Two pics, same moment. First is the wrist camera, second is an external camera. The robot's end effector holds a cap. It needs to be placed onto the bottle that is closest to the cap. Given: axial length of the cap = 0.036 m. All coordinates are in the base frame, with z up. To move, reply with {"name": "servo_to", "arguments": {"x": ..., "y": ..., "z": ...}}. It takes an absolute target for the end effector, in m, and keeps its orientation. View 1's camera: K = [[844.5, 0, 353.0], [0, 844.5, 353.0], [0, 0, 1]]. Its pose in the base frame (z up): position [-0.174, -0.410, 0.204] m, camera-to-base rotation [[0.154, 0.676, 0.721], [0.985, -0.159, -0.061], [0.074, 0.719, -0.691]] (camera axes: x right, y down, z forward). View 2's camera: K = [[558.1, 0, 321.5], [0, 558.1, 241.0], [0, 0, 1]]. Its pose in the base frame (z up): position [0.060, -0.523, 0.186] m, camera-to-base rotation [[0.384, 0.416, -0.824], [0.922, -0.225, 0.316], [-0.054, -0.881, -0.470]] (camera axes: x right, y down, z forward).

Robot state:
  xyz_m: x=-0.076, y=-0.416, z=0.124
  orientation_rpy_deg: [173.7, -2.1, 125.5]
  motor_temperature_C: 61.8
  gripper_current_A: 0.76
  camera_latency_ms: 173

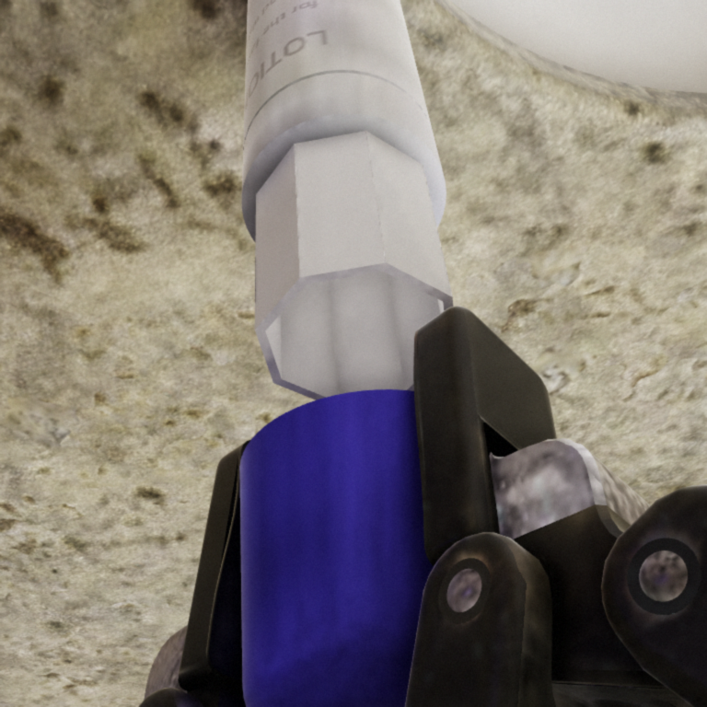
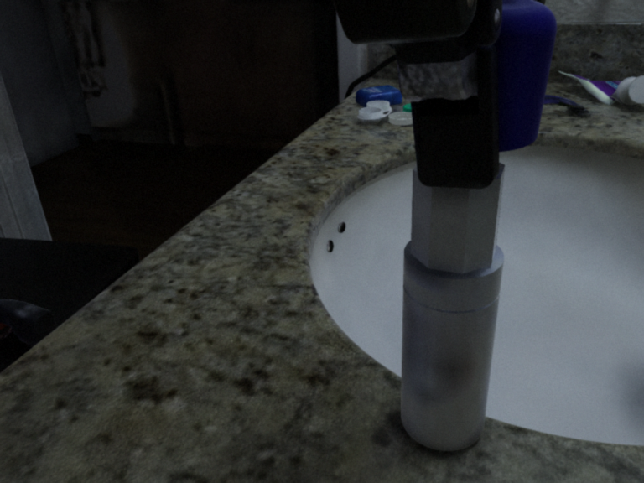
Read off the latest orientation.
[173.7, -2.1, 125.5]
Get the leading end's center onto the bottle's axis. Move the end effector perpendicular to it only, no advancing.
{"name": "servo_to", "arguments": {"x": -0.085, "y": -0.415, "z": 0.124}}
